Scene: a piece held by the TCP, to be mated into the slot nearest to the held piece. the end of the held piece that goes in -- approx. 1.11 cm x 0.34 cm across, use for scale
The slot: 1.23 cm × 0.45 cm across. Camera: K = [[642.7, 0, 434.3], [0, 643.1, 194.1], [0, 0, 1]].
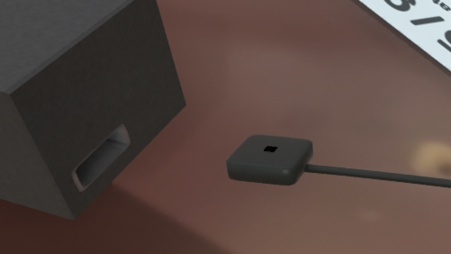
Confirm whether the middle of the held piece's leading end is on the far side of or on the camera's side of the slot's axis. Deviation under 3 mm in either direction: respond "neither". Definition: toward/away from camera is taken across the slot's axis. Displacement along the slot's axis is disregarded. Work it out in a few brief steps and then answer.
Leading end at (237, 155), slot at (102, 157)
Gap along the axis ≈ 28.4 mm
Pushed straight in, it lands at (81, 114)
Its miss has a component of 31.9 px towards the camera
Scale that way ≈ 4.19 px/mm
Offset = 31.9 / 4.19 = 7.6 mm
Answer: Camera's side
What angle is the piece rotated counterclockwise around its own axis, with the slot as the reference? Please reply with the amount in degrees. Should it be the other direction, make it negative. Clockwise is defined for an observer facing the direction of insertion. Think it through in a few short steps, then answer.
Across its leading end, its midline runs from (236, 145) to (238, 164)
Matched to the slot, that would run from (234, 147) to (239, 163)
So it's rolled about 15° clockwise
Answer: -15
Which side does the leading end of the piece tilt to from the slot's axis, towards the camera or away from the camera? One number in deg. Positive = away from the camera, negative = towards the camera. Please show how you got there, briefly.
Leading end at (237, 155)
20 mm back along its center line: (362, 169)
If it were straight, that would be at (356, 186)
The difference has a component of 1.8 px away from the camera
At about 2.0 px/mm, that's 1.8 / 2.0 = 0.9 mm
Its back end leans asin(0.9 / 20) = 3° that way, so its leading end points towards the camera
Answer: -3
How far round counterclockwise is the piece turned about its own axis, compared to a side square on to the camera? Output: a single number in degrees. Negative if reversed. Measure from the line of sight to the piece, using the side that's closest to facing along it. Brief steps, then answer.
Across its leading end, its midline runs from (236, 145) to (238, 164)
Square to the camera, that would run from (238, 144) to (236, 165)
So it's rolled about 29° counterclockwise
Answer: 29
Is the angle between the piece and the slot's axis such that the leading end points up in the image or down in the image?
Down
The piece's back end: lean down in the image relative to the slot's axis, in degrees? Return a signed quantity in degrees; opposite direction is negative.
-8
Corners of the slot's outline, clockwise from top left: (73, 170), (120, 126), (128, 145), (83, 189)
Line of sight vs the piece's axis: 65°
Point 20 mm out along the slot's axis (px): (204, 184)
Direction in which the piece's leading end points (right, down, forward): [-0.99, -0.12, 0.13]
